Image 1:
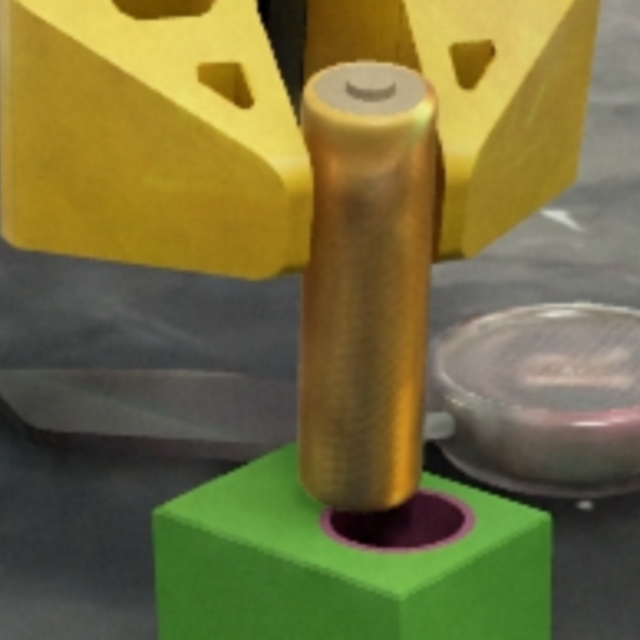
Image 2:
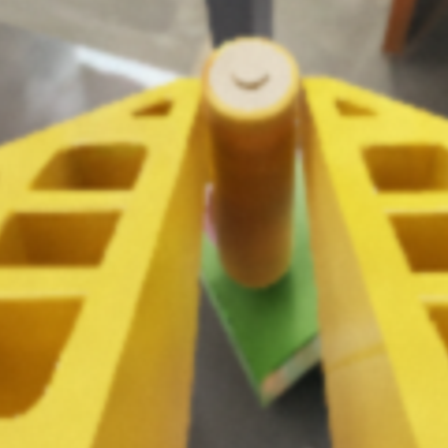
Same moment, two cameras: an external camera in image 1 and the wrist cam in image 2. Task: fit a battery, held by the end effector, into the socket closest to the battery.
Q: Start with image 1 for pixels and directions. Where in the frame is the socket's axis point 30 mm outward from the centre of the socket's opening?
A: [393, 266]

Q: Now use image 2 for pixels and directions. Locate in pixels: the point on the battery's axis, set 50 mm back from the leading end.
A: [249, 69]

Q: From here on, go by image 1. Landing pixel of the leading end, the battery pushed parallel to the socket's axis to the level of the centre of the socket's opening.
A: [360, 495]

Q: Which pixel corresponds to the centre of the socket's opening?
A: [397, 519]

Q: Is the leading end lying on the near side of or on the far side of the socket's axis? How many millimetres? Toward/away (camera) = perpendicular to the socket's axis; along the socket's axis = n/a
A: Far side, 6 mm

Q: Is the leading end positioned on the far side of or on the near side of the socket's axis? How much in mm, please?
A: Far side, 6 mm

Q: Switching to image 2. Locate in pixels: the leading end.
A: [255, 247]

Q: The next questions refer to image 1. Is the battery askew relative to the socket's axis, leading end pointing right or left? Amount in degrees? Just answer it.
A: Left, 2°

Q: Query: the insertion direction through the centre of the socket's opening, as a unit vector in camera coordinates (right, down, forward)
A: [0.00, 0.89, 0.45]

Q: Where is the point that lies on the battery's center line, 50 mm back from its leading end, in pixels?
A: [371, 81]

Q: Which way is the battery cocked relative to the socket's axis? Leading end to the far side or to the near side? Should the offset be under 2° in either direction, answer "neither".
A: Far side

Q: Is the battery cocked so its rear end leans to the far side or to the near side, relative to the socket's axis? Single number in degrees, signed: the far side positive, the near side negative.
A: -10

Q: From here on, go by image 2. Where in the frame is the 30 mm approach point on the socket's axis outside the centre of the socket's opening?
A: [238, 142]

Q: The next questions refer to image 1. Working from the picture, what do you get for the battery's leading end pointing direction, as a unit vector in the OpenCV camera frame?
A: [-0.05, 0.80, 0.60]

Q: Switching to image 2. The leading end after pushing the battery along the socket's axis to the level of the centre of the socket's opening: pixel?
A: [255, 250]

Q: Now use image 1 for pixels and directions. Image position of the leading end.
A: [359, 480]

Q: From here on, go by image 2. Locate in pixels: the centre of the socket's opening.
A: [245, 207]
